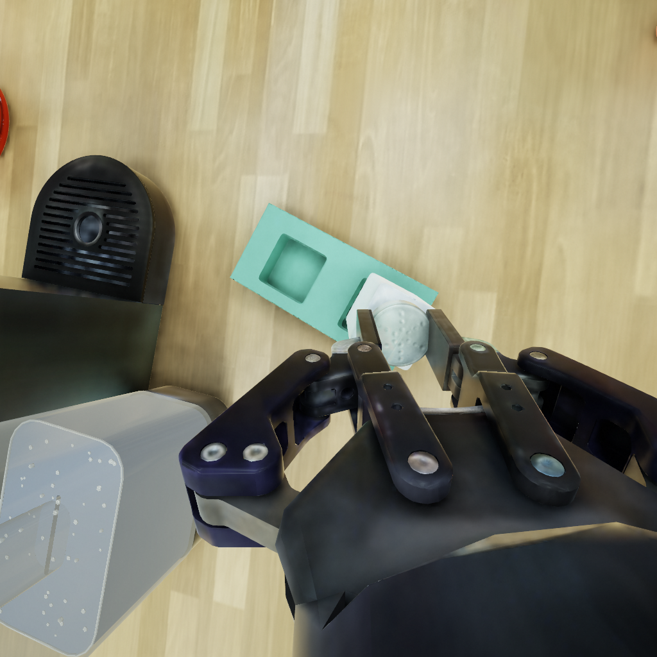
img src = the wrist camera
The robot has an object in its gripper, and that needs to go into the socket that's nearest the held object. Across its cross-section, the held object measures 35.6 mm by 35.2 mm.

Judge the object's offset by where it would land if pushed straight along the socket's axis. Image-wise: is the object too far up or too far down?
Too far up

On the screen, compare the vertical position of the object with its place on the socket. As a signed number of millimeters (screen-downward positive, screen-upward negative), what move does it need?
+3.7 mm

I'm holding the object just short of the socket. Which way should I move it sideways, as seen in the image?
Left.

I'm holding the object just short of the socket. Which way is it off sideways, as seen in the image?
Right.

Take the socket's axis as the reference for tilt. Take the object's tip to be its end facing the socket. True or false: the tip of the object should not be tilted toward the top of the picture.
True

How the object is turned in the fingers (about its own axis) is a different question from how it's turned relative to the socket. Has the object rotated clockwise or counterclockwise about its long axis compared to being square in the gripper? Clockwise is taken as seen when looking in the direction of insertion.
Clockwise

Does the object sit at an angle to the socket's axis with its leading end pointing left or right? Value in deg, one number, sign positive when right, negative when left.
-11

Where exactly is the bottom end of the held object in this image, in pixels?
(381, 308)

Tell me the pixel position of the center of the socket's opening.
(374, 314)

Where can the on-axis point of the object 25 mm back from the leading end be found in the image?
(387, 317)

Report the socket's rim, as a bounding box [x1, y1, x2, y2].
[335, 276, 414, 354]

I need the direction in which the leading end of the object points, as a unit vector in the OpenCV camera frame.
[0.01, -0.25, 0.97]

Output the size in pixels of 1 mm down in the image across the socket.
1.5

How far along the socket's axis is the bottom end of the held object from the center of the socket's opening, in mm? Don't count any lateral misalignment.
Can't tell exactly from nearly end-on: about 5 to 30 mm. A side view would help.

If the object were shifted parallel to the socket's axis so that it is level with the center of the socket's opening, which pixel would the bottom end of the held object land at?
(382, 309)
